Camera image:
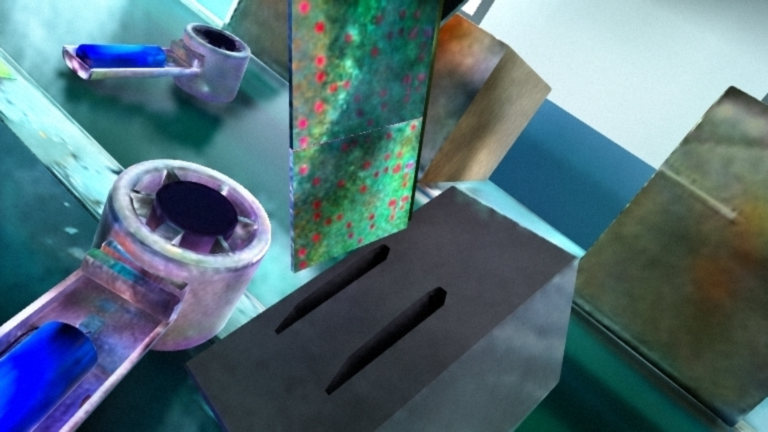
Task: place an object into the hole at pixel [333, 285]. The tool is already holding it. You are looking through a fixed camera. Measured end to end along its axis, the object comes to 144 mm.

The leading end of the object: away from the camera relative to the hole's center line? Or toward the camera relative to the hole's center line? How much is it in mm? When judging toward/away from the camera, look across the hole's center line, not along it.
0.3 mm away

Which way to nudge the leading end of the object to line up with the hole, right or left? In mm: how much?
7.3 mm left

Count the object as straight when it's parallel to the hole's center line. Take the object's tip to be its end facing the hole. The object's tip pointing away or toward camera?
toward

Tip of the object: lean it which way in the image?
Right

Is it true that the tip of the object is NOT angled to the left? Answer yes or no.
no

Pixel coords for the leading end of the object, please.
[354, 242]

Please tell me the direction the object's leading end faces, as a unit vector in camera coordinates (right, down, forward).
[-0.09, 0.82, 0.57]

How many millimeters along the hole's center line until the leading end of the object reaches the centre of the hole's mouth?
11.4 mm

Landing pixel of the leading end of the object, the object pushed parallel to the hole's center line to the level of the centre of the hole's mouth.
[362, 276]
